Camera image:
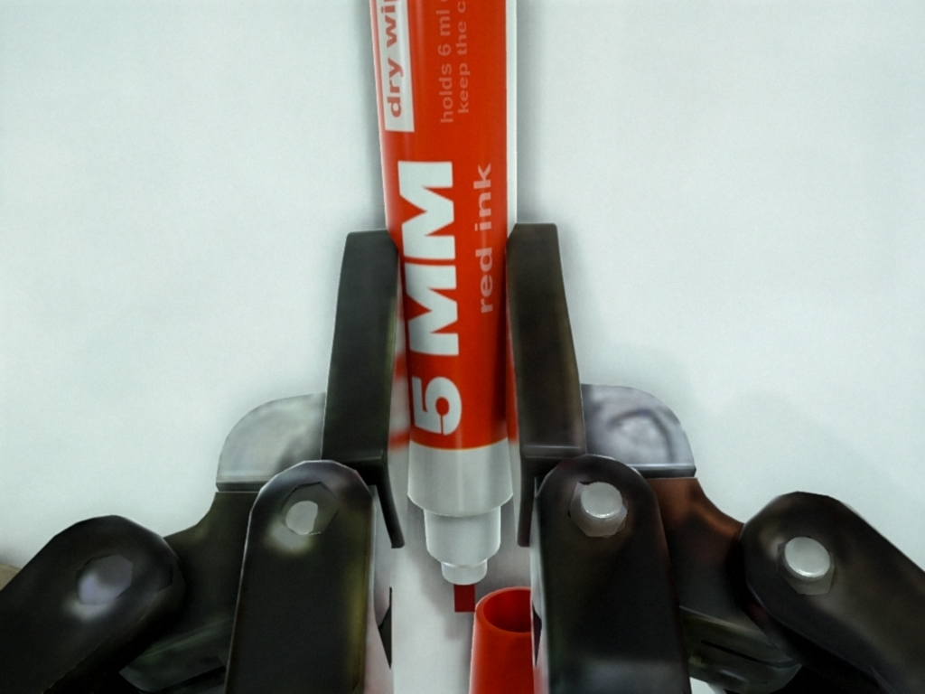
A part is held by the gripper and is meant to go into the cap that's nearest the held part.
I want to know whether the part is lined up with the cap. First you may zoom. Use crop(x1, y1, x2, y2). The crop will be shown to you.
crop(290, 354, 630, 694)
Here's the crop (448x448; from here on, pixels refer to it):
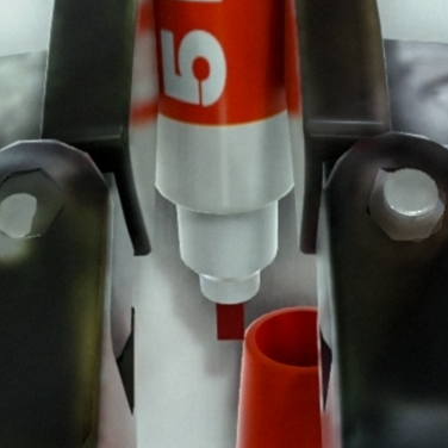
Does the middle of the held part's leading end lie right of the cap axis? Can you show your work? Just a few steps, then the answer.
Leading end at (231, 332), cap at (304, 337)
Gap along the axis ≈ 3.2 mm
Pushed straight in, it lands at (232, 356)
Its miss has a component of 72.6 px left
Scale that way ≈ 8.31 px/mm
Offset = 72.6 / 8.31 = 8.7 mm
So: No
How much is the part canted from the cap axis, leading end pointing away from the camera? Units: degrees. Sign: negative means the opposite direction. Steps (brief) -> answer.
If it were straight, the part would be seen about 58° from end-on
It's seen about 53° from end-on
Its rear end leans 58 - 53 = 5° towards the camera, so its leading end points away from the camera
So: +5
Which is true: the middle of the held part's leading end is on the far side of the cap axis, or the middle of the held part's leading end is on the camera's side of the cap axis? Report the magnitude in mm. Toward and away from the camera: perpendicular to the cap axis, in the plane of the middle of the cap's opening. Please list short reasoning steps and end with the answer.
Leading end at (231, 332), cap at (304, 337)
Gap along the axis ≈ 3.2 mm
Pushed straight in, it lands at (232, 356)
Its miss has a component of 17.2 px towards the camera
Scale that way ≈ 4.76 px/mm
Offset = 17.2 / 4.76 = 3.6 mm
So: Camera's side, 3.6 mm
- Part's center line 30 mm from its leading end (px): (222, 102)
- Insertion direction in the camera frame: [0.03, 0.96, 0.27]
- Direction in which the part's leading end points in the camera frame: [0.03, 0.94, 0.34]
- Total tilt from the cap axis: 4 degrees
